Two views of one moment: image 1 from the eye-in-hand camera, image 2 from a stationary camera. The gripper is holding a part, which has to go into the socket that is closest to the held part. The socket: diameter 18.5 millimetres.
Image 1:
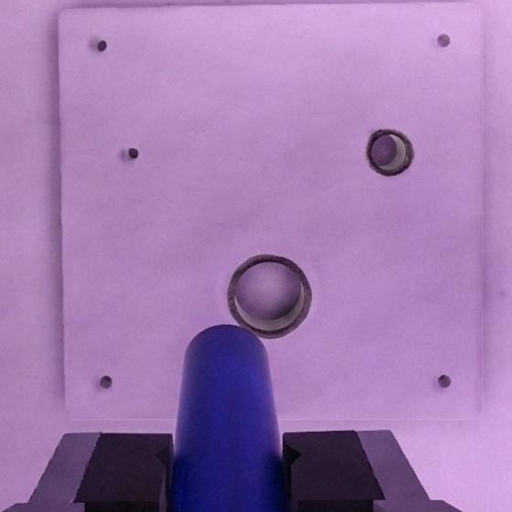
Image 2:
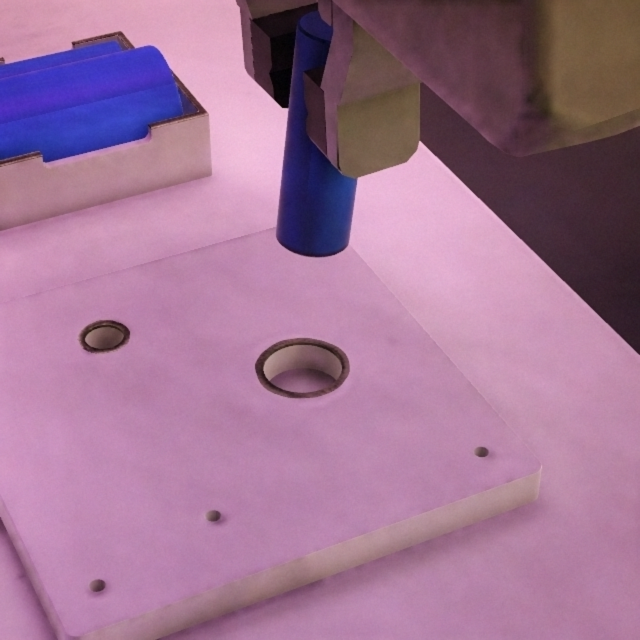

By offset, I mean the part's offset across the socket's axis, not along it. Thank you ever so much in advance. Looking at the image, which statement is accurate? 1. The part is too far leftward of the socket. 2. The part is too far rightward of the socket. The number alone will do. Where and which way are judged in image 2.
2
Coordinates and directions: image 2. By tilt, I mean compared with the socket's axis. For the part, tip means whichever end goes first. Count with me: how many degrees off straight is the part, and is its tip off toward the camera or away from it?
4 degrees, toward the camera.
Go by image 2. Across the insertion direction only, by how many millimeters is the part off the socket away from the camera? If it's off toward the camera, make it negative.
-11.2 mm
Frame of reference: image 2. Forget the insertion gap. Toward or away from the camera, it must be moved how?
Away from the camera
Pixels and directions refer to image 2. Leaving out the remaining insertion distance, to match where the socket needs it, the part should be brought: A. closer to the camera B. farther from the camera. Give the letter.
B
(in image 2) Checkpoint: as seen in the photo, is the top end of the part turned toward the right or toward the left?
right
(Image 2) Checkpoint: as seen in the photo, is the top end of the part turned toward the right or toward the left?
right
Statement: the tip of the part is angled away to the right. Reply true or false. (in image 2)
false
